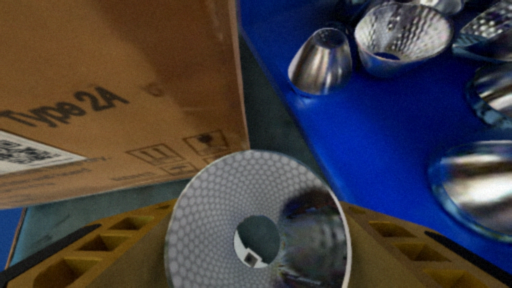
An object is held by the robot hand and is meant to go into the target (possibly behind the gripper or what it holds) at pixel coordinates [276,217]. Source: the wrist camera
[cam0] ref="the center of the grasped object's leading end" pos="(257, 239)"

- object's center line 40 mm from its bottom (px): (257, 226)
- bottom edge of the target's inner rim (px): (278, 268)
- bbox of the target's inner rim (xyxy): [233, 175, 320, 268]
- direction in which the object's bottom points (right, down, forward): [0.00, 0.58, 0.82]
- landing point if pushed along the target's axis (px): (259, 237)
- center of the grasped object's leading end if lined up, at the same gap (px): (278, 213)
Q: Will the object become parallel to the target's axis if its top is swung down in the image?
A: yes
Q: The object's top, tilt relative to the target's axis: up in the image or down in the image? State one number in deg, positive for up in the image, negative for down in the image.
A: 10
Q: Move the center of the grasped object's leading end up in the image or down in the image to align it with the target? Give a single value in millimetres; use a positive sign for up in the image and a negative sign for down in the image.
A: 15.2
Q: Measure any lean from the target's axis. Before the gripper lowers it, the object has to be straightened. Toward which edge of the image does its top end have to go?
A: Left
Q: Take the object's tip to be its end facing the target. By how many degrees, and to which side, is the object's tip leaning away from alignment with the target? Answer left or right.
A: 4 degrees, left
